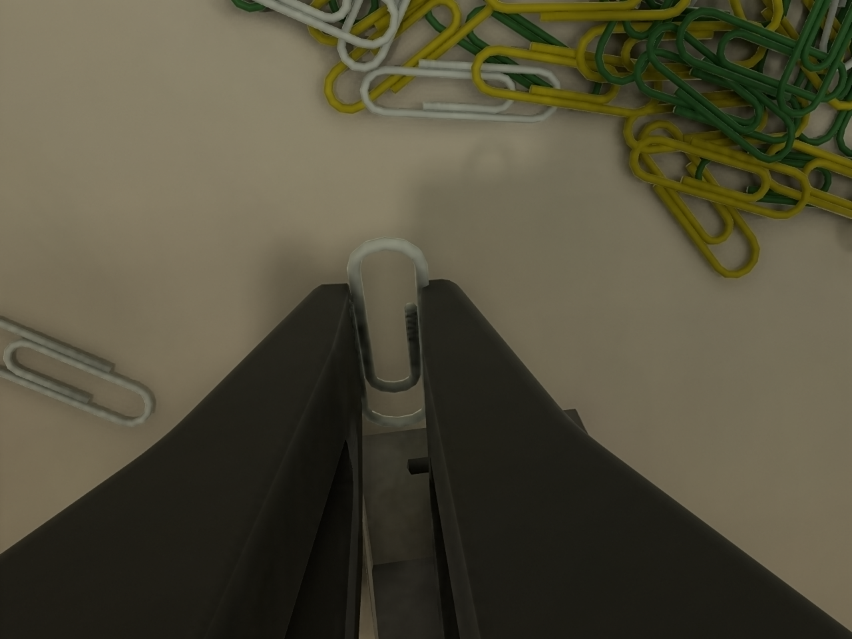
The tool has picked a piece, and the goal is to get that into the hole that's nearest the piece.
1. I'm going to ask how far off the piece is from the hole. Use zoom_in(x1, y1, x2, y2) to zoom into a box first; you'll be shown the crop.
zoom_in(190, 90, 670, 570)
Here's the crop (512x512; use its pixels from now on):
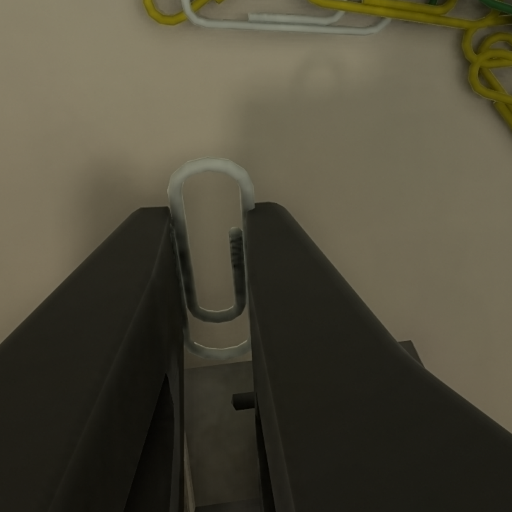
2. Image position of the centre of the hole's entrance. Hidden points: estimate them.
(276, 396)
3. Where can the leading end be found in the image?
(222, 357)
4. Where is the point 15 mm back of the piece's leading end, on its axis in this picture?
(212, 269)
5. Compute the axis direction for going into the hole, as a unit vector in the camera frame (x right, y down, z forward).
[0.03, 0.84, 0.54]
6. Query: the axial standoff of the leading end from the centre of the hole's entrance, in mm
6.0
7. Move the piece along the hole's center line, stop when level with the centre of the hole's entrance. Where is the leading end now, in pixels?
(225, 402)
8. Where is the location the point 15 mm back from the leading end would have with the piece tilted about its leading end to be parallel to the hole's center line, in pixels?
(214, 232)
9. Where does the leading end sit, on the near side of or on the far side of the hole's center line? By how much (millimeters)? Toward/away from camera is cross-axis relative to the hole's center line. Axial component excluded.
0.4 mm to the near side
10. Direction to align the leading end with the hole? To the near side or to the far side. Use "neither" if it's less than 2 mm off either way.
neither
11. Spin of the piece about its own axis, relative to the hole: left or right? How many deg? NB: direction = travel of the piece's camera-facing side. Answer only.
7° left
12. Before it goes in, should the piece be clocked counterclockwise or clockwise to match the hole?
counterclockwise
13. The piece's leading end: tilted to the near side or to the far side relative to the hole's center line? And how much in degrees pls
19° to the far side
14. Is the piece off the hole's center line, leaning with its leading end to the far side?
Yes
